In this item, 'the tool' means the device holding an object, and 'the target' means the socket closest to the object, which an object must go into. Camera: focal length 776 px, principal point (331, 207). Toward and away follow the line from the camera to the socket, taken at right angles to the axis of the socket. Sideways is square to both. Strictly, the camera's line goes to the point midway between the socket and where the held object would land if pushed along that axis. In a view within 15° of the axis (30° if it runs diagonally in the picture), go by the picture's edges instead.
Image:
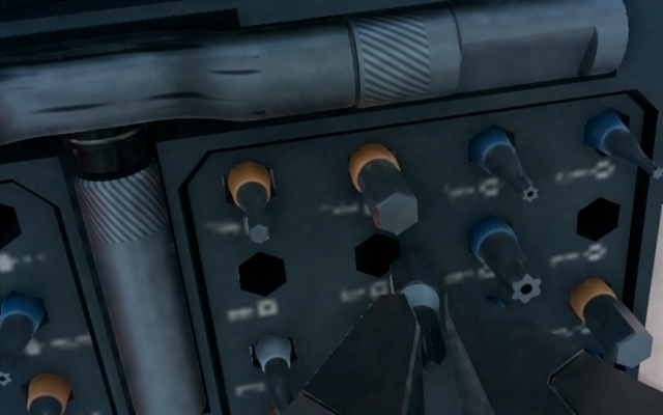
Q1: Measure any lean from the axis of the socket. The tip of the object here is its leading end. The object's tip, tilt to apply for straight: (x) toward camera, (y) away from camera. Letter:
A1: x

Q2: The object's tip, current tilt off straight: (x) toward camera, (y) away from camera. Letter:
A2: y

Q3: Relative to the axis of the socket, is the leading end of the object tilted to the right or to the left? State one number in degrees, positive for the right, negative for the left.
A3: 7

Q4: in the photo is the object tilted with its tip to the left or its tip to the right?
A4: right

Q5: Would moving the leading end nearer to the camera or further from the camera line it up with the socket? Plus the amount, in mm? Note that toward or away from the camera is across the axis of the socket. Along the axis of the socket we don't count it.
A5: 3 mm nearer

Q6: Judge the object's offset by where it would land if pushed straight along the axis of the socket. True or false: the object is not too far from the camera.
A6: False

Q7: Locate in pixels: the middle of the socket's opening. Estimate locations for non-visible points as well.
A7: (378, 255)

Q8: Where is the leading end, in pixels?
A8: (410, 272)

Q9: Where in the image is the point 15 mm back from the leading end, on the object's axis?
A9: (421, 322)

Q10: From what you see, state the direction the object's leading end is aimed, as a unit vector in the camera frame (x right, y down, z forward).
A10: [0.00, -0.37, 0.93]

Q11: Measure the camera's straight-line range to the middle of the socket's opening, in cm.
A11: 12.0 cm

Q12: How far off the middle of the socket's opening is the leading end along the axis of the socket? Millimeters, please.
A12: 3 mm

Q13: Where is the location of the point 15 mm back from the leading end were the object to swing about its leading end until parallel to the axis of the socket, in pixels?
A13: (439, 331)

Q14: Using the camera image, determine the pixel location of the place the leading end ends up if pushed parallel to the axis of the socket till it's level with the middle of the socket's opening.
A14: (406, 262)

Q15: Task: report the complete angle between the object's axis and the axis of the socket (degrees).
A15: 11
